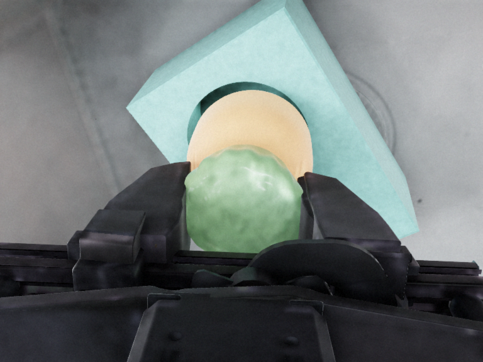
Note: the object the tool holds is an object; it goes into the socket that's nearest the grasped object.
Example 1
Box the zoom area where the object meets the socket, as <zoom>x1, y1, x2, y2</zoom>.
<zoom>150, 30, 400, 280</zoom>
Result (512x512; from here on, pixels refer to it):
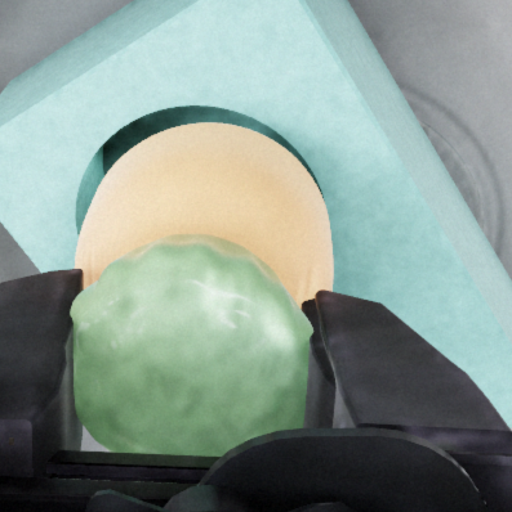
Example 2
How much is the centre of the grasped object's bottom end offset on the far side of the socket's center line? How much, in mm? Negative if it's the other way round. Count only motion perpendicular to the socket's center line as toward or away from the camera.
-1.2
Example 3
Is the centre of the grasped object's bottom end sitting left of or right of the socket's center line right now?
right
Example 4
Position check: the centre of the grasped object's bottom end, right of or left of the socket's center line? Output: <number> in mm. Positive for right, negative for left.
1.7
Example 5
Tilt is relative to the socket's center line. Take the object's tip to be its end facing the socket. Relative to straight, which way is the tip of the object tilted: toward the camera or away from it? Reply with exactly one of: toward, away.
away
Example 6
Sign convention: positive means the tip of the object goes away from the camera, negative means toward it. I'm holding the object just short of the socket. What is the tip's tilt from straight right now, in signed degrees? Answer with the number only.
3.4
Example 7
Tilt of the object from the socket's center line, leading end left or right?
left
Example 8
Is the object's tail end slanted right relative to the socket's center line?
yes
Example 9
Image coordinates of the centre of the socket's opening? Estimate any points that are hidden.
(201, 226)
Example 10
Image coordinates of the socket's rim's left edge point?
(76, 196)
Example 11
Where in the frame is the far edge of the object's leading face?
(184, 338)
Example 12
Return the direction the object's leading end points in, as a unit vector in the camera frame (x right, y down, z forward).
[0.09, -0.48, 0.87]
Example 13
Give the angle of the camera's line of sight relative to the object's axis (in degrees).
25.5
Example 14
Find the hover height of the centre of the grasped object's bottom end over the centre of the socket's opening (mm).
4.8
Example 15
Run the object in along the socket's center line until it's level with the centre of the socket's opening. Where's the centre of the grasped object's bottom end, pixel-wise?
(213, 223)
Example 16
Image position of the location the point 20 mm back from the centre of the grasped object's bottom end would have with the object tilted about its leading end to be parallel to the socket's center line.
(193, 305)
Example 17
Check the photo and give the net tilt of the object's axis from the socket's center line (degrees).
3.8
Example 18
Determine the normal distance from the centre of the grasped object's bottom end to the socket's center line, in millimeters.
2.1
